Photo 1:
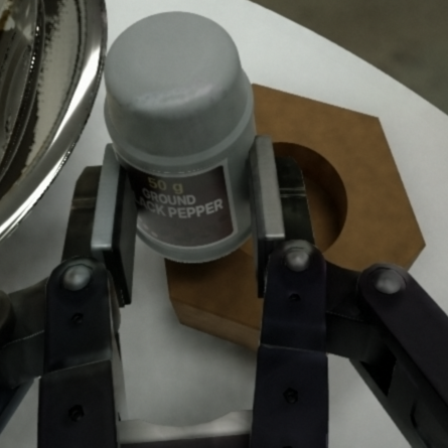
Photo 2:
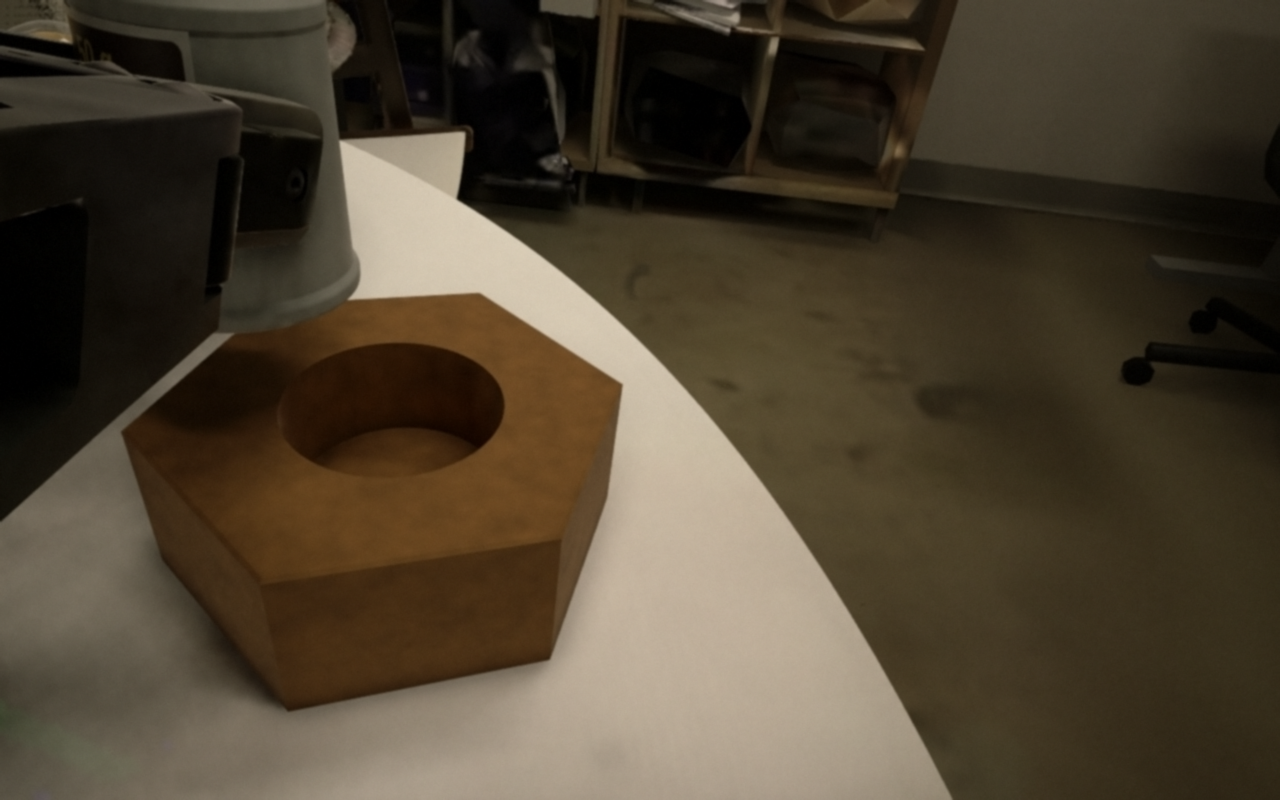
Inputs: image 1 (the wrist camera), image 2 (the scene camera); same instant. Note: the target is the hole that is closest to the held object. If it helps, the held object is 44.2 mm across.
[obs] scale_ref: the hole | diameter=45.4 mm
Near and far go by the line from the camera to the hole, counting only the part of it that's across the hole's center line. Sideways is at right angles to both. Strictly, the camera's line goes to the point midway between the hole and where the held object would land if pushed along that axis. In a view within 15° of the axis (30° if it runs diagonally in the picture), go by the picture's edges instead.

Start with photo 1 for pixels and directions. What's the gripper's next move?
Swing the held object's tail end 4° nearer to the camera, pivoting on its leading end. Shift the held object 28 mm to the right and 7 mm further from the camera. Then guide it straight in.

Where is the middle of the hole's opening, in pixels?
(282, 199)

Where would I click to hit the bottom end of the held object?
(196, 195)

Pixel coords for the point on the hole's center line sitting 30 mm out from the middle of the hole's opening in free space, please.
(286, 162)

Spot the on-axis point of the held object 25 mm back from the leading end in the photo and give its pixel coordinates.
(189, 154)

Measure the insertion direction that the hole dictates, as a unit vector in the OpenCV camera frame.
[0.02, 0.57, 0.82]

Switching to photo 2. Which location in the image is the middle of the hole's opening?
(394, 403)

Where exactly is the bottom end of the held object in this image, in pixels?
(240, 280)

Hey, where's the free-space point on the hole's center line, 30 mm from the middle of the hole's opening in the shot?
(386, 277)

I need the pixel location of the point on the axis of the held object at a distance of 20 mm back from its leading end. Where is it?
(228, 179)

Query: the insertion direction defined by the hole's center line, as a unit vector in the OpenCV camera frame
[-0.12, 0.79, 0.60]

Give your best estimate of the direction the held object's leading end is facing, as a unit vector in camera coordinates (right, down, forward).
[-0.14, 0.83, 0.54]

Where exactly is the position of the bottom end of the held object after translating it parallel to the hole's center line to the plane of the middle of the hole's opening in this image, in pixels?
(258, 378)

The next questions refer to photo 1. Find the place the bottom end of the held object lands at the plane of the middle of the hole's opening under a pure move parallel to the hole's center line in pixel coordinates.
(201, 221)
